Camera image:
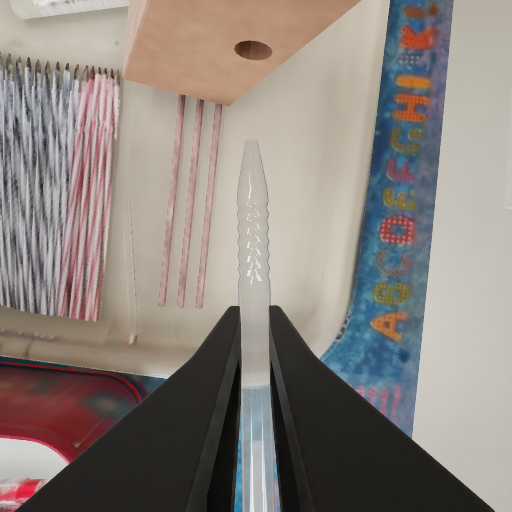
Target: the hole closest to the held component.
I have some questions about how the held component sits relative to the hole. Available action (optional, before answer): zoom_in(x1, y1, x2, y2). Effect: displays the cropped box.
zoom_in(130, 0, 380, 250)
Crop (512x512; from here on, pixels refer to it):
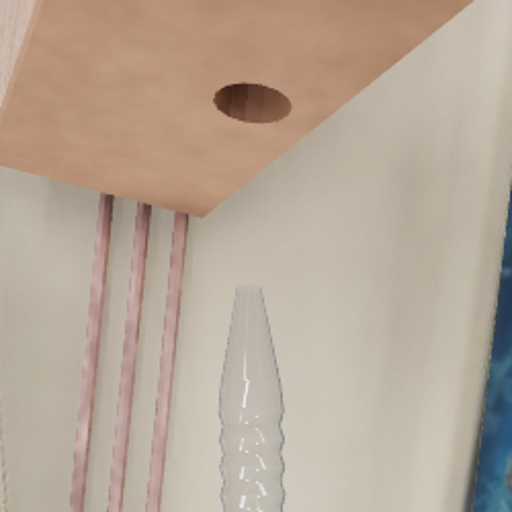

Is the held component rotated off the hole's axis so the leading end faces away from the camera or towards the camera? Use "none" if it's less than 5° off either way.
none

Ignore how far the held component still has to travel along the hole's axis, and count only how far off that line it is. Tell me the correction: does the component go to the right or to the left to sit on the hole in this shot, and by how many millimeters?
To the left, 2.1 millimeters

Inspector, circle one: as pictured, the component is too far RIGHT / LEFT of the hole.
Right

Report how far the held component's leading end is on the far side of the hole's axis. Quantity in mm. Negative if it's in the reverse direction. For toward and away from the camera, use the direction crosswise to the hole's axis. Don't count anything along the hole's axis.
-4.1

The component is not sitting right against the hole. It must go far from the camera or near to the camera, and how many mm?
Far from the camera, by 4.1 mm.

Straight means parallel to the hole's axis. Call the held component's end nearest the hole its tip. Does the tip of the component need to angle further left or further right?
Further right

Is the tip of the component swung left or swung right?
It's swung left.

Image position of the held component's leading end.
x=248, y=287

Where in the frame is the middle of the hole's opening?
x=252, y=104

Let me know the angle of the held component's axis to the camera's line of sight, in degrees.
74°

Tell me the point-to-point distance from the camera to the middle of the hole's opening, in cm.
13.8 cm

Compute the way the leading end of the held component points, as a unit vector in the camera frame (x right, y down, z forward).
[-0.02, -1.00, 0.00]

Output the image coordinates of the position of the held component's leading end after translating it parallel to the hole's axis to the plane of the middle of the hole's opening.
x=268, y=91

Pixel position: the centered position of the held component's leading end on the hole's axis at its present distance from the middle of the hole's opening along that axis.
x=234, y=293

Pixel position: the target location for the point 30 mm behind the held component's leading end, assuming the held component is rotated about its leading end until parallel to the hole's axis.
x=228, y=494

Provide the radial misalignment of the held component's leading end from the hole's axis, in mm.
4.6 mm
